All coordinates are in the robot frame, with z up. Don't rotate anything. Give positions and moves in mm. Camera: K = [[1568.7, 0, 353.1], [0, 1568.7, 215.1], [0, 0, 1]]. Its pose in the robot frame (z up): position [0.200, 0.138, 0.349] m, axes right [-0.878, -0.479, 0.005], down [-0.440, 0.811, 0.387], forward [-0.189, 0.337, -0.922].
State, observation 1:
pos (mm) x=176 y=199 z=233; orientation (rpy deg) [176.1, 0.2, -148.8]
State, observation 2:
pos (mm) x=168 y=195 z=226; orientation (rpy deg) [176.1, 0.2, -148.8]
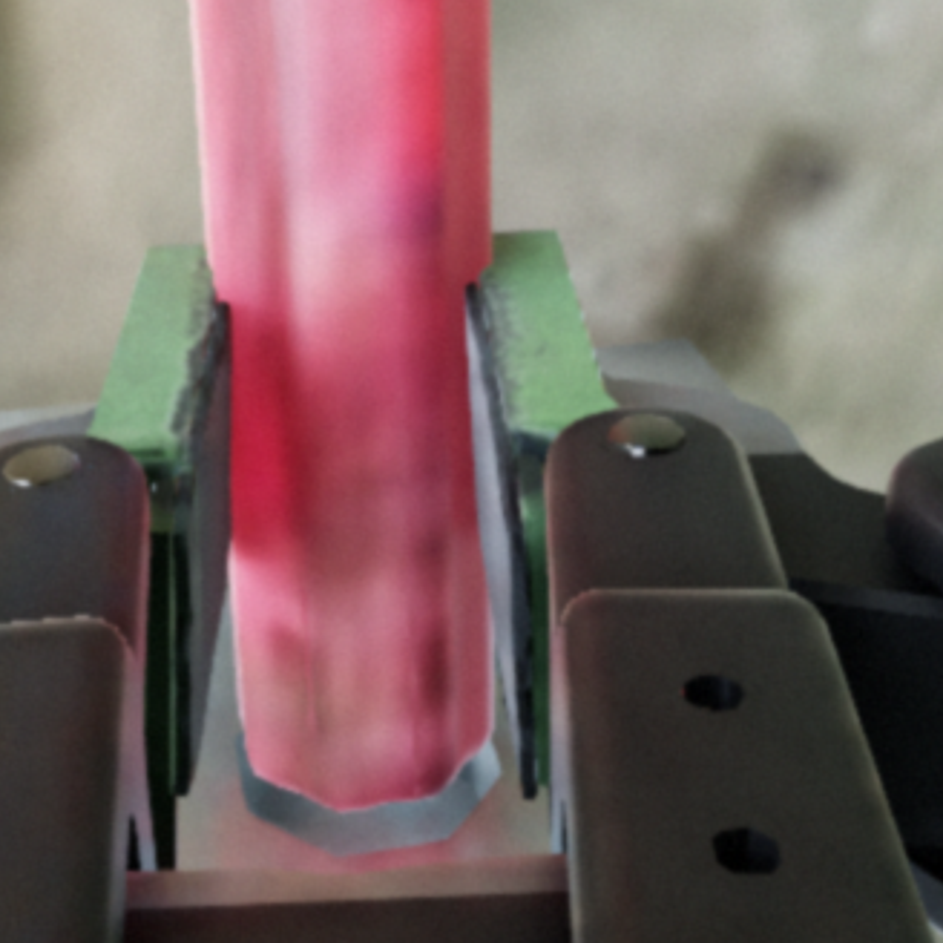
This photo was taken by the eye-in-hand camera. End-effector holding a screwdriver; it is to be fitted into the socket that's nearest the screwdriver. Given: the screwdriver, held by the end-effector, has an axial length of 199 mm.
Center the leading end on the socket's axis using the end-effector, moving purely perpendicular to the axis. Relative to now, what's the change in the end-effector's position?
x=0 y=0 z=-2
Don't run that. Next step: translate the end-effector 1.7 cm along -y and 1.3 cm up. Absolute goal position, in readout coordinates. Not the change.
x=168 y=178 z=239
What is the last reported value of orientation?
[176.1, 0.2, -148.8]
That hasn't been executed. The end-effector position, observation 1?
x=176 y=199 z=233
